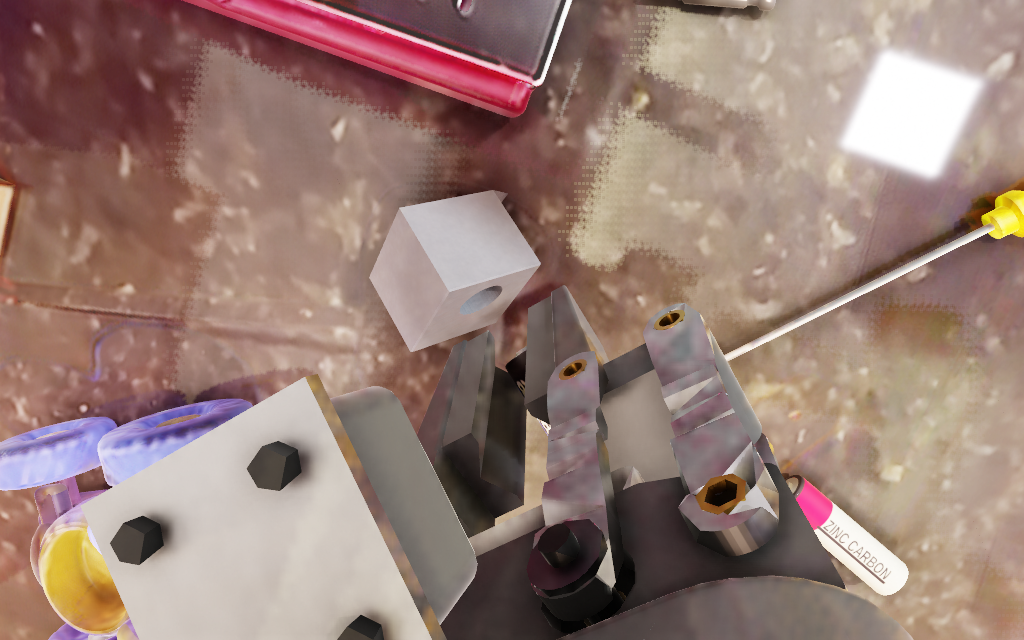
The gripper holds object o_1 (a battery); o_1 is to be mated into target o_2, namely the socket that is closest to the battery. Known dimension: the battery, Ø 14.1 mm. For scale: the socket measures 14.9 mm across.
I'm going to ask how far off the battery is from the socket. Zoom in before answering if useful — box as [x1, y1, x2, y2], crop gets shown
[400, 240, 550, 390]
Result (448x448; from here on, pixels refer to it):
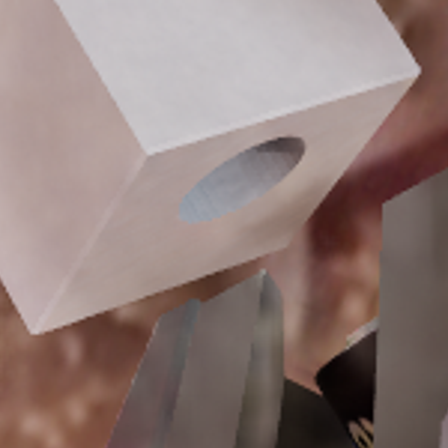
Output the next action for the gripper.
Tilt the battery's back end 7 degrees closer to the camera, pivoting on its leading end. Shift the battery 3 mm left and 4 mm farther from the camera. Then slide it straight in.
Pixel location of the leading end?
(365, 326)
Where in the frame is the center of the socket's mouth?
(242, 180)
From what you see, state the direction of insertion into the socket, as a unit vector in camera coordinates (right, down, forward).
[-0.51, -0.82, 0.28]
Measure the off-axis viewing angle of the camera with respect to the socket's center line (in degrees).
71 degrees
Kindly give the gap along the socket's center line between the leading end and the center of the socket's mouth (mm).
21 mm
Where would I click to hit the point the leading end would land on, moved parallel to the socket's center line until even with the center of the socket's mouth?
(260, 154)
